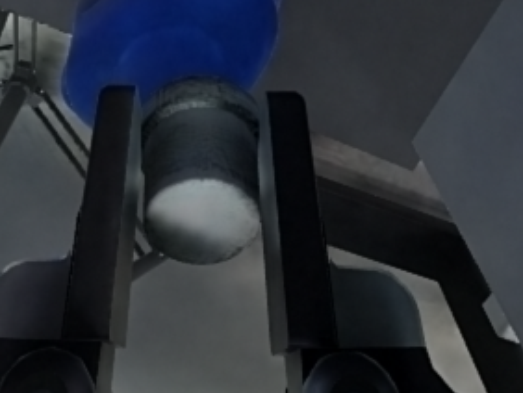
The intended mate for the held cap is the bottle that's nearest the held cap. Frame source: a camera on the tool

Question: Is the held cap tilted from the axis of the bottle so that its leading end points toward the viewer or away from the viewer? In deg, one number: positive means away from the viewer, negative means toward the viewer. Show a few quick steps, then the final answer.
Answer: If it were straight, the held cap would be seen about 35° from end-on
It's seen about 39° from end-on
Its tail end leans 39 - 35 = 4° away from the viewer, so its leading end points toward the viewer
=> -4

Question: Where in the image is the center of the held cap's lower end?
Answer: [200, 126]

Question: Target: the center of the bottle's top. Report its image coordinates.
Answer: [157, 102]

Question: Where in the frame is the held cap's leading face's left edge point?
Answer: [137, 123]

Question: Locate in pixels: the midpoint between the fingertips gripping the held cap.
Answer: [200, 111]

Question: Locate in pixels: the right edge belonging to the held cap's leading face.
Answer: [263, 130]

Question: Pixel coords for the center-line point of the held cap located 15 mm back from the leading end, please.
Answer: [201, 181]

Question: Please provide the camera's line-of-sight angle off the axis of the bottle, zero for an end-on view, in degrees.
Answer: 33

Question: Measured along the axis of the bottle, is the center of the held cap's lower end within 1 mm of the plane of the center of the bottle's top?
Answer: No

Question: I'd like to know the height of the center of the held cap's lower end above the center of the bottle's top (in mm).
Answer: 8.6

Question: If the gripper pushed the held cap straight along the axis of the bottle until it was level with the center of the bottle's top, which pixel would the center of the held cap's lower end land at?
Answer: [200, 102]

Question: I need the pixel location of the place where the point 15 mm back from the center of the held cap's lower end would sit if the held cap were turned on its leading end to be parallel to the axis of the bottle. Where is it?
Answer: [200, 177]
